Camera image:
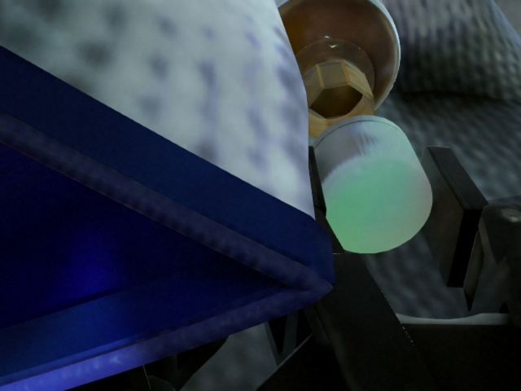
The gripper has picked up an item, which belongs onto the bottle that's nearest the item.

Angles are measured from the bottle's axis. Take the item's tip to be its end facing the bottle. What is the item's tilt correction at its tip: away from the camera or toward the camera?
The tip needs 4° away from the camera.
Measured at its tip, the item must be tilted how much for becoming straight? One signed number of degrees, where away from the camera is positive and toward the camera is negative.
+4°
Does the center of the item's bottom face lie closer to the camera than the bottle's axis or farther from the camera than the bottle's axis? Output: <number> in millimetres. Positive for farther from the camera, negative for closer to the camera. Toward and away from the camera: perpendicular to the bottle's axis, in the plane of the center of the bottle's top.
-2
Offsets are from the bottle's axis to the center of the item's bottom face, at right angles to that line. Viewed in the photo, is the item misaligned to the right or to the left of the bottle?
Right
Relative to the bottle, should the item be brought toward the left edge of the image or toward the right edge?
It should be brought toward the left edge.
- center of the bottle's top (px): (339, 115)
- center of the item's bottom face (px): (358, 162)
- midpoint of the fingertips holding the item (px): (362, 177)
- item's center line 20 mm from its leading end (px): (368, 202)
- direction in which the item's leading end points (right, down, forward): [0.00, -0.58, 0.82]
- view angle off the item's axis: 33°
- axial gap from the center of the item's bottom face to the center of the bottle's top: 38 mm
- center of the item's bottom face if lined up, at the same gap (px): (353, 170)
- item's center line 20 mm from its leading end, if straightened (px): (368, 198)
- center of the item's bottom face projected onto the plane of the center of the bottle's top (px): (343, 108)
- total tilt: 4°
